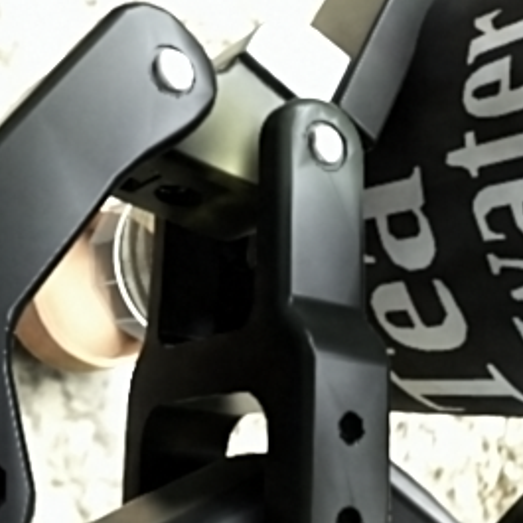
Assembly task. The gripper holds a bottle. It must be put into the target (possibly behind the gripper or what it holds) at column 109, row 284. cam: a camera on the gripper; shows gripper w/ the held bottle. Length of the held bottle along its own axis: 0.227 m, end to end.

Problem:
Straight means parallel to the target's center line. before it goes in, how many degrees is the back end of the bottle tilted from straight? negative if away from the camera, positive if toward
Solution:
+3°

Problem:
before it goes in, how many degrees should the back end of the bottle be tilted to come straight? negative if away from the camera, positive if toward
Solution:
-3°

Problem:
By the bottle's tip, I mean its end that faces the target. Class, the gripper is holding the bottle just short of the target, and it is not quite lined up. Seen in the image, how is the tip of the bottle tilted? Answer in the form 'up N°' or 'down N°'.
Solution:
up 4°

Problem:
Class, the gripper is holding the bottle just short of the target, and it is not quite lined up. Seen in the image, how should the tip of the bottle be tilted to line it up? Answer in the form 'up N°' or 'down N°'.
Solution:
down 4°

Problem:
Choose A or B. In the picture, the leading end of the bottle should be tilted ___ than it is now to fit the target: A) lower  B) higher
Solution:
A
